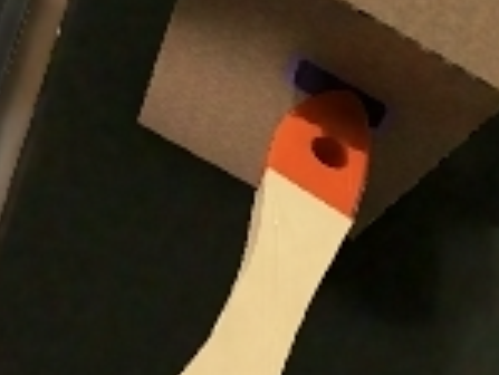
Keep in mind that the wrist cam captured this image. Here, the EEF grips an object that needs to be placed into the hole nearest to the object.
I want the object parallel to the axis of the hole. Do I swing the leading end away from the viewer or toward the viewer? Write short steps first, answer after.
If it were straight, the object would be seen about 55° from end-on
It's seen about 41° from end-on
Its rear end leans 55 - 41 = 14° toward the viewer, so its leading end points away from the viewer
So: Toward
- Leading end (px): (348, 101)
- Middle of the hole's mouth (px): (339, 95)
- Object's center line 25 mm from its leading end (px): (314, 171)
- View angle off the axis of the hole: 54 deg
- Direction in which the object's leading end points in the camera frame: [0.36, -0.69, 0.63]
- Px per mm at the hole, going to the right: 4.3
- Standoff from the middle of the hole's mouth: 0.8 mm
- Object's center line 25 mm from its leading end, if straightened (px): (308, 186)
